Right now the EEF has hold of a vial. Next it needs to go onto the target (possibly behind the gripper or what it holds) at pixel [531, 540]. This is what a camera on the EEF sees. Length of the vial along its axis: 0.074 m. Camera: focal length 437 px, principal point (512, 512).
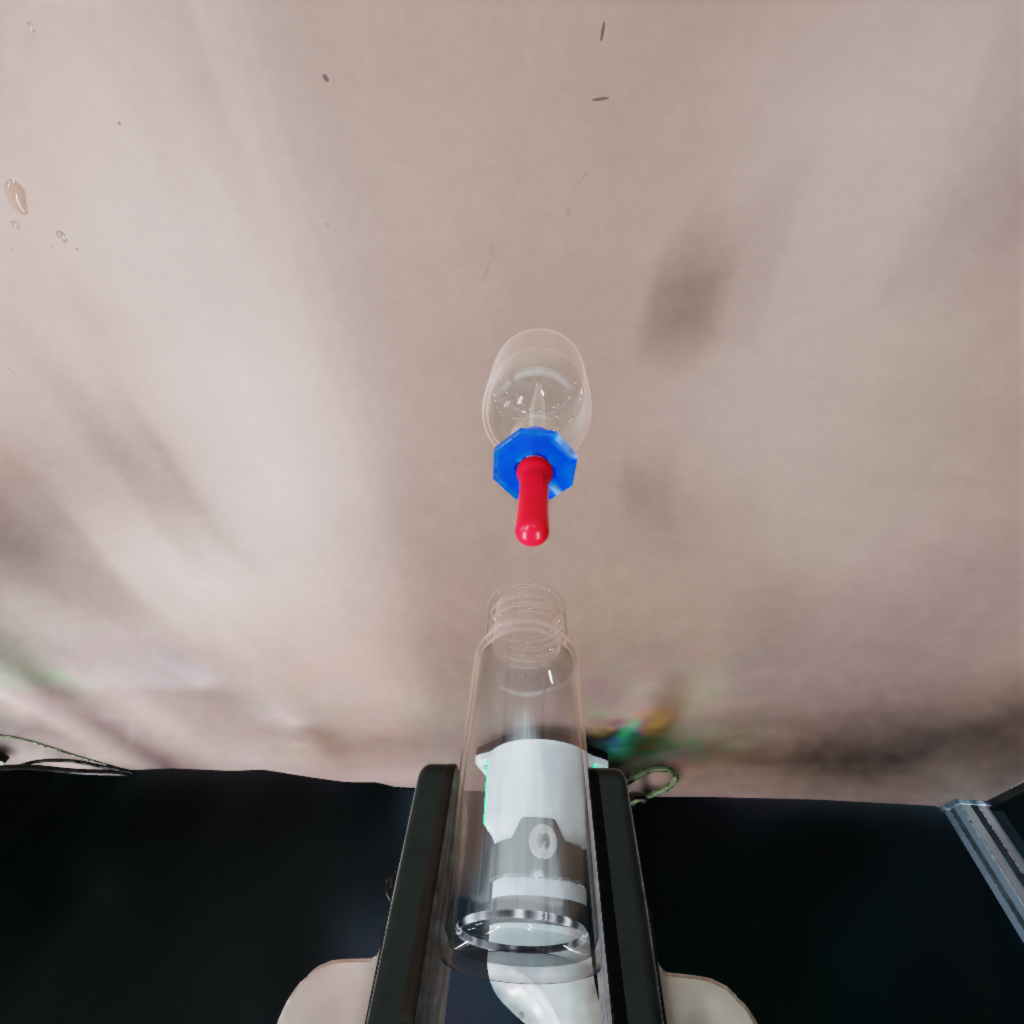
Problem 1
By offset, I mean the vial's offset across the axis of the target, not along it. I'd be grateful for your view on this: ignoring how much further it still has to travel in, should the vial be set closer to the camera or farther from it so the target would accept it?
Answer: farther
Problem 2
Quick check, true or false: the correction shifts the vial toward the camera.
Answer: False
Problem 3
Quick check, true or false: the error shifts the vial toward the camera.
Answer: True
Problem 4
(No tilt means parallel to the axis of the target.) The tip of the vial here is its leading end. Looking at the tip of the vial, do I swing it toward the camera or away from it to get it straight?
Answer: Toward
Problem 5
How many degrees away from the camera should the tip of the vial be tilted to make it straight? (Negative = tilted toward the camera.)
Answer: -7°
